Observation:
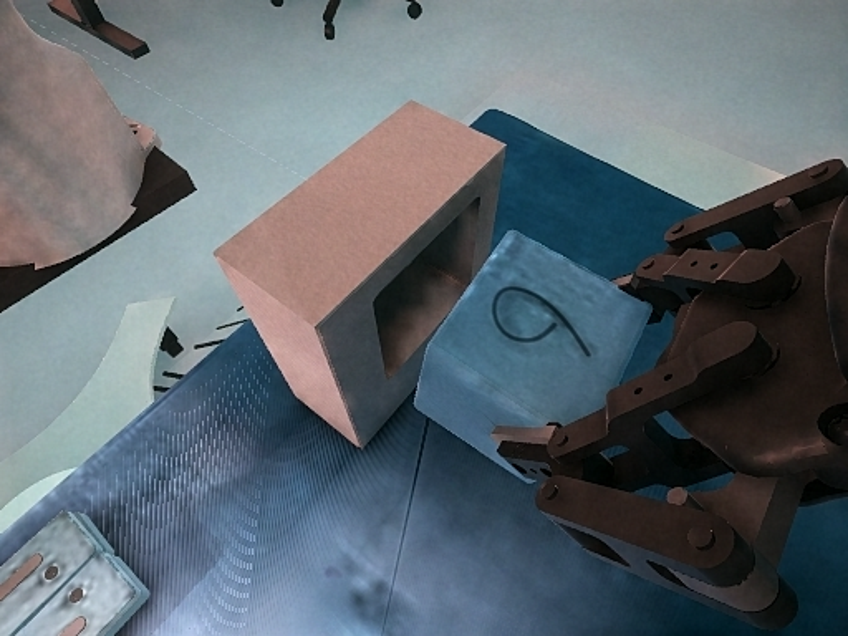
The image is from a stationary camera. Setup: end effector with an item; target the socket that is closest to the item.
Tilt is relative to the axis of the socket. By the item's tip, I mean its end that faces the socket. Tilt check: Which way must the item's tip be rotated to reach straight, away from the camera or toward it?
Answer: The tip must be rotated 9° away from the camera.
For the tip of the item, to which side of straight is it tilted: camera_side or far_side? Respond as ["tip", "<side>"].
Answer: ["tip", "camera_side"]
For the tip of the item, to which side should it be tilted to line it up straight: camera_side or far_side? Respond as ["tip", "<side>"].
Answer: ["tip", "far_side"]
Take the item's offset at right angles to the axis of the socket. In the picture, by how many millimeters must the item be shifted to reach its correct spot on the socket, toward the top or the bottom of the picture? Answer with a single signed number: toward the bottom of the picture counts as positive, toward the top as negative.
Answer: -4.4 mm
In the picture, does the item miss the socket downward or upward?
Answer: It misses downward in the picture.
